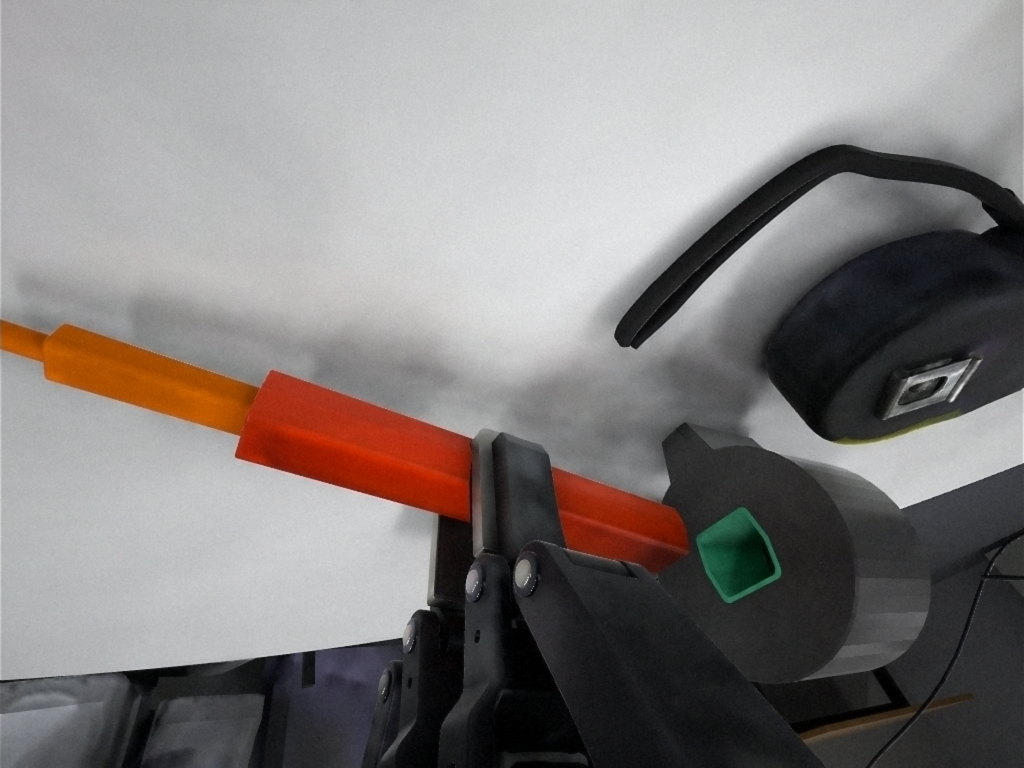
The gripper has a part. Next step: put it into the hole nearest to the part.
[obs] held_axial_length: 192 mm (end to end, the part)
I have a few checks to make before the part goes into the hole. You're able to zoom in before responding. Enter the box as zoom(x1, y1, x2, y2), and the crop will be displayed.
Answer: zoom(490, 350, 840, 700)
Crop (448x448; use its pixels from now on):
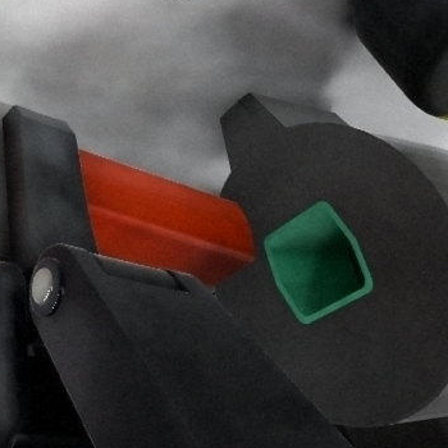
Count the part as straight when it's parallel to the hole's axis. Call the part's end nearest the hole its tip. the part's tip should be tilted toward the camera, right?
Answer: no
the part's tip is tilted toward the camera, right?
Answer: yes
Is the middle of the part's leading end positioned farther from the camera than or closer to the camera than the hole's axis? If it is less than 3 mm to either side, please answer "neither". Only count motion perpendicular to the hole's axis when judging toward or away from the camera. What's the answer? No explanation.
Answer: farther
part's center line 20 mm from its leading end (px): (166, 226)
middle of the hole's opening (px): (313, 261)
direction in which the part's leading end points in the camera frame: [0.86, 0.35, 0.36]
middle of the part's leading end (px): (224, 244)
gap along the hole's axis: 18 mm
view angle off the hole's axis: 36 degrees
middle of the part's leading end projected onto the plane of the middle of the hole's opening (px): (269, 247)
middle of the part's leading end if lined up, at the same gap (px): (267, 259)
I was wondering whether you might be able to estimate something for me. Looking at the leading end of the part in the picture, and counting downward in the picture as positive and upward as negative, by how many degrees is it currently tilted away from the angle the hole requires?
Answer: +10°
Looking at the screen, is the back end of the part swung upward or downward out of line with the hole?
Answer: upward
